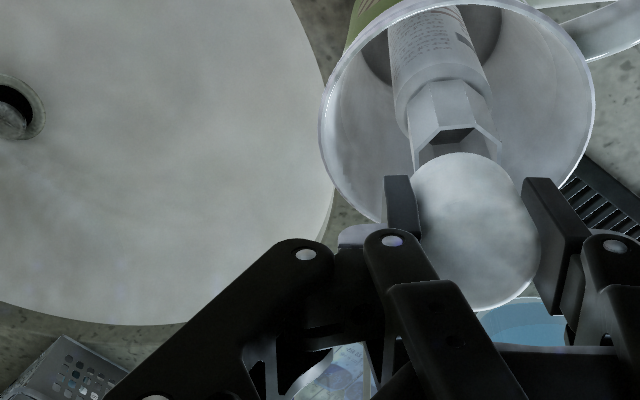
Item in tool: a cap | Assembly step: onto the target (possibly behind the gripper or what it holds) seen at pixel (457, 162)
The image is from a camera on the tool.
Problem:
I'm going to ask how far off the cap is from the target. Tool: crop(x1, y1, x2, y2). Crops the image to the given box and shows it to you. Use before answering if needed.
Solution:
crop(290, 70, 610, 390)
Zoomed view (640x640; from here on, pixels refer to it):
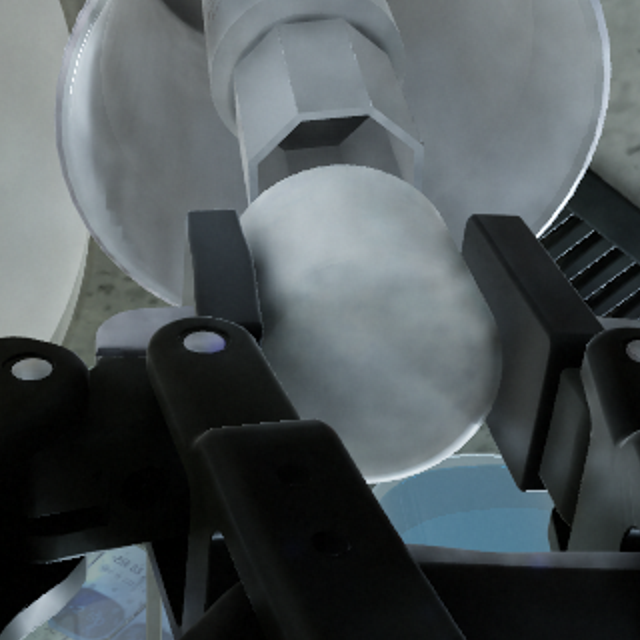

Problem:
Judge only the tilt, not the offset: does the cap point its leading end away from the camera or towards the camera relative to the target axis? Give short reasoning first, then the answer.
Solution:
Leading end at (333, 267)
30 mm back along its center line: (367, 362)
If it were straight, that would be at (365, 402)
The difference has a component of 35.4 px towards the camera
At about 5.74 px/mm, that's 35.4 / 5.74 = 6.2 mm
Its back end leans asin(6.2 / 30) = 12° that way, so its leading end points away from the camera
So: Away

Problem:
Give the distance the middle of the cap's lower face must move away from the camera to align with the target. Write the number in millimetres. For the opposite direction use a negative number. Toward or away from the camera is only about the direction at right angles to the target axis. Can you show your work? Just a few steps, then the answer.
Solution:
Leading end at (333, 267), target at (335, 184)
Gap along the axis ≈ 14.2 mm
Pushed straight on, it lands at (321, 215)
Its miss has a component of 27.3 px away from the camera
Scale that way ≈ 5.19 px/mm
Offset = 27.3 / 5.19 = 5.3 mm
So: -5.3

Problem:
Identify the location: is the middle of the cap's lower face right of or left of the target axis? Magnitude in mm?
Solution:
Left, 3.3 mm
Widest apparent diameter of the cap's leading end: 230 px
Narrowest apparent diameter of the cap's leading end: 201 px
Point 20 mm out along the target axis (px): (354, 257)
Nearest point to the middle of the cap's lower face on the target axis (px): (348, 235)
